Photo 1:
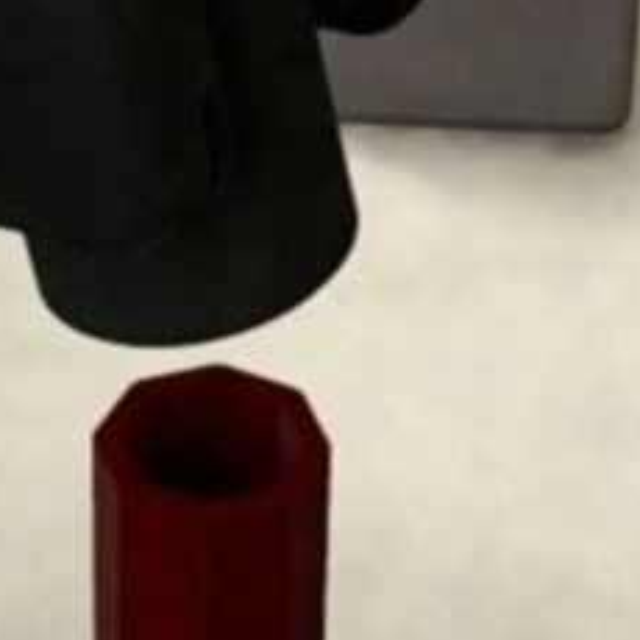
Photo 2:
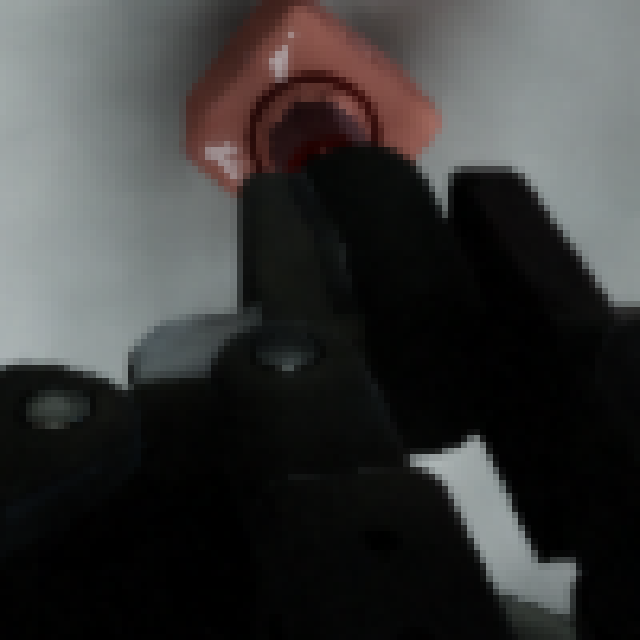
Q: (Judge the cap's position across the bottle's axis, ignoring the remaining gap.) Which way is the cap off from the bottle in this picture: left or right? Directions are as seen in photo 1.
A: left
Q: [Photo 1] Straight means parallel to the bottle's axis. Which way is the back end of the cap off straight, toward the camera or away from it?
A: Away from the camera, by 4°.
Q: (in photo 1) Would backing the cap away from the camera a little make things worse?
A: No
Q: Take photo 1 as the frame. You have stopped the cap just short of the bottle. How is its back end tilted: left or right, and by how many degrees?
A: Left, 12°
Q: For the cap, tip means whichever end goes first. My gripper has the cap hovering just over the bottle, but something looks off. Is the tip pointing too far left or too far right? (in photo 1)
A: Too far right.
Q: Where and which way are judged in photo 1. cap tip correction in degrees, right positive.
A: -12
